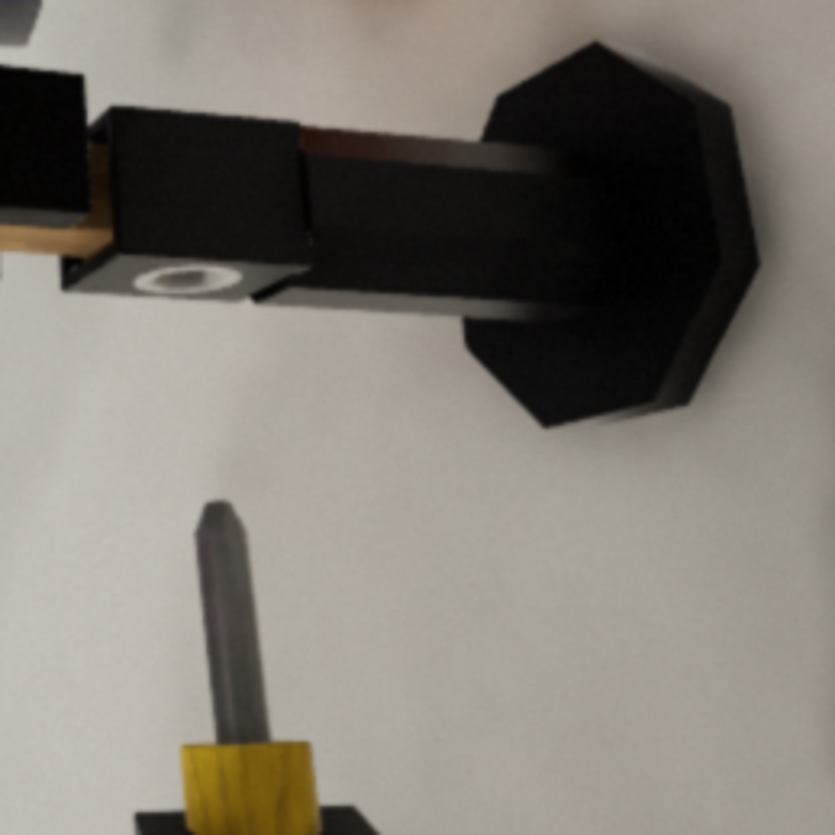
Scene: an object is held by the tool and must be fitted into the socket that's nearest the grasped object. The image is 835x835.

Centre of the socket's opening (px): [187, 280]
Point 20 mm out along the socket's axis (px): [198, 430]
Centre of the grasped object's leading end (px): [217, 501]

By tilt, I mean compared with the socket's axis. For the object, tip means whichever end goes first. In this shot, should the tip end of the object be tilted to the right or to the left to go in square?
It should be tilted to the right.
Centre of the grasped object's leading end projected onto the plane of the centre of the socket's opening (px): [199, 267]

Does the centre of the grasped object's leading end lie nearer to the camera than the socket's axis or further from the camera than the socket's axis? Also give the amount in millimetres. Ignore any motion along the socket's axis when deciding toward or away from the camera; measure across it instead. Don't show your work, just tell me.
Nearer, 6.0 mm

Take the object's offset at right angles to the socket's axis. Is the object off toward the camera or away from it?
toward
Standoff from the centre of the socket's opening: 29.9 mm
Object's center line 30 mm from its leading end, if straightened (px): [237, 759]

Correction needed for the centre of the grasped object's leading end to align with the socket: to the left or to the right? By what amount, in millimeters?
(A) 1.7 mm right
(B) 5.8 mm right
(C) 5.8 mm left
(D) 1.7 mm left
D

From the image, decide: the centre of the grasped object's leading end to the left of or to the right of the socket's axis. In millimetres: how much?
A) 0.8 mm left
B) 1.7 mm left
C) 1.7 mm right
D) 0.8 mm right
C
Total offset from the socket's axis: 6.2 mm
